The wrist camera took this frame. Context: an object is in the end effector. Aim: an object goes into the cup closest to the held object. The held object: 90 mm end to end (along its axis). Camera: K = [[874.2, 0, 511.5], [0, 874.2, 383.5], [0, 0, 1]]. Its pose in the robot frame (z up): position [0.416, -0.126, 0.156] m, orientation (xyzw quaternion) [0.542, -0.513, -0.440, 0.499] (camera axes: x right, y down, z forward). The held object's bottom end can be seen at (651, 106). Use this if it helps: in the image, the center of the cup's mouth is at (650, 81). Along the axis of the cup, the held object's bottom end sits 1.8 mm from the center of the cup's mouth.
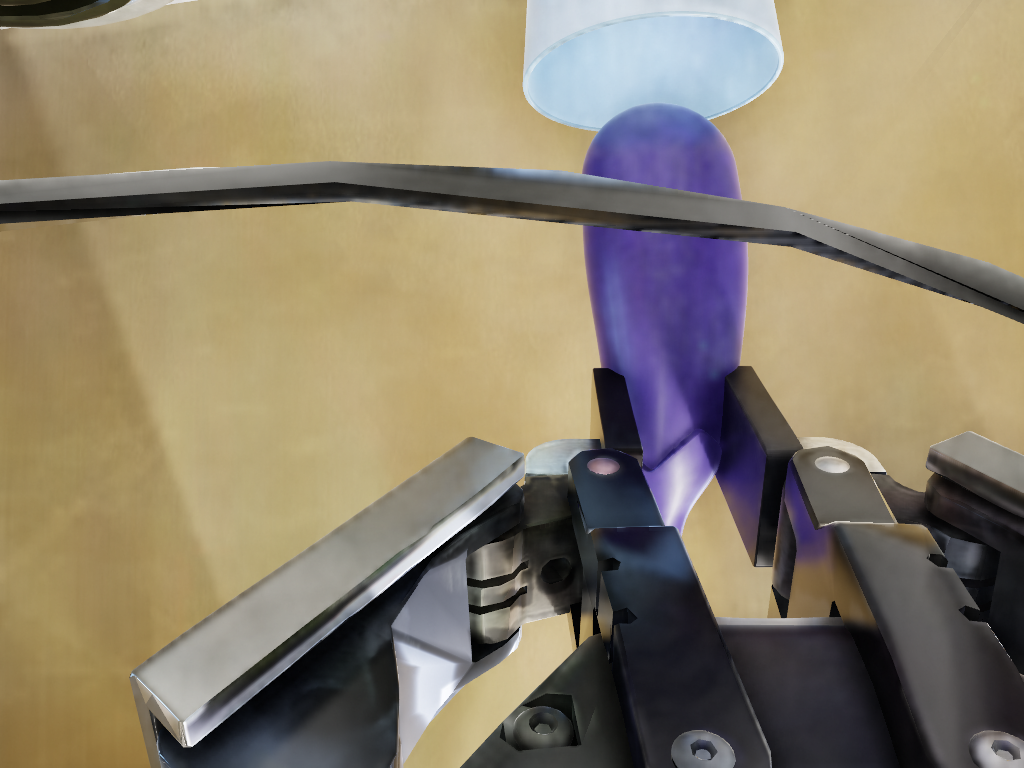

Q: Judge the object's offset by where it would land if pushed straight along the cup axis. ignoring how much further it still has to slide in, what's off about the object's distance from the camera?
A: it's too far
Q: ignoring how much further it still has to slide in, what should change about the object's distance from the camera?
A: make it closer
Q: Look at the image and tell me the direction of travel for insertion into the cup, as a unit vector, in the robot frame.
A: [0.00, 0.00, -1.00]
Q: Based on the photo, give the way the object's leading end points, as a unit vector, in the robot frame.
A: [0.09, 0.04, -1.00]
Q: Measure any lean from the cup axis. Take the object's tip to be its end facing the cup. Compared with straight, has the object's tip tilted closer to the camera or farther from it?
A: Closer to the camera.
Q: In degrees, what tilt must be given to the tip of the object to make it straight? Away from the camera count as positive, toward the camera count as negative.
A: +5°
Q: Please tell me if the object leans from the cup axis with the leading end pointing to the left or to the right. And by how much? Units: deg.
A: left, 1 deg
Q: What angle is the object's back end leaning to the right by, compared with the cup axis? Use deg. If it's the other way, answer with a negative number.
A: 1
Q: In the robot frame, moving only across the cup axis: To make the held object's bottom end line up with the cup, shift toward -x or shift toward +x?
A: +x
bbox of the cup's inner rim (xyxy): [529, 17, 778, 130]
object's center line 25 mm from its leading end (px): (660, 231)
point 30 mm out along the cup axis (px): (659, 235)
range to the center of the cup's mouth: 17.7 cm
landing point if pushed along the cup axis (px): (650, 97)
